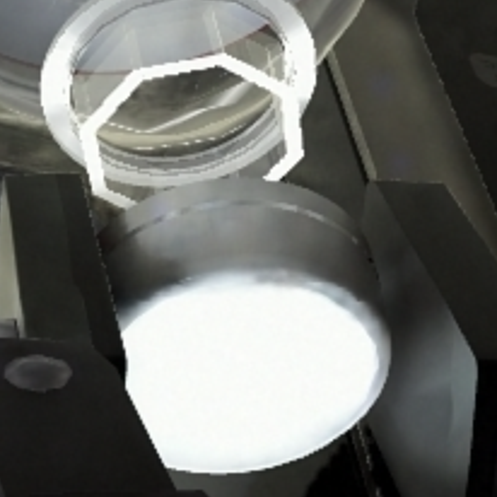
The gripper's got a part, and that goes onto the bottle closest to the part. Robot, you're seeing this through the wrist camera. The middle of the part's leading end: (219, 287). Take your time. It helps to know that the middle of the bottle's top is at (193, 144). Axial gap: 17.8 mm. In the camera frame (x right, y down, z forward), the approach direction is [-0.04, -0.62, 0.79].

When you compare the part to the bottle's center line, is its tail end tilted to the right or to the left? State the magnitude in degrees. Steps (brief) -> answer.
Leading end at (219, 287)
10 mm back along its center line: (236, 367)
If it were straight, that would be at (238, 368)
The difference has a component of 2.6 px to the left
At about 11.37 px/mm, that's 2.6 / 11.37 = 0.2 mm
Its tail end leans asin(0.2 / 10) = 1° that way, so its leading end points to the right
=> 1 deg left

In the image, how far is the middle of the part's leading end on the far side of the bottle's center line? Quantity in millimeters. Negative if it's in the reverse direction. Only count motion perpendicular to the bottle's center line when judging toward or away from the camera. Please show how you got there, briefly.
Leading end at (219, 287), bottle at (193, 144)
Gap along the axis ≈ 17.8 mm
Pushed straight on, it lands at (189, 160)
Its miss has a component of 15.8 px further from the camera
Scale that way ≈ 7.36 px/mm
Offset = 15.8 / 7.36 = 2.1 mm
=> 2.1
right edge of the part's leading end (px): (372, 257)
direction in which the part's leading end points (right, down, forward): [-0.01, -0.61, 0.79]
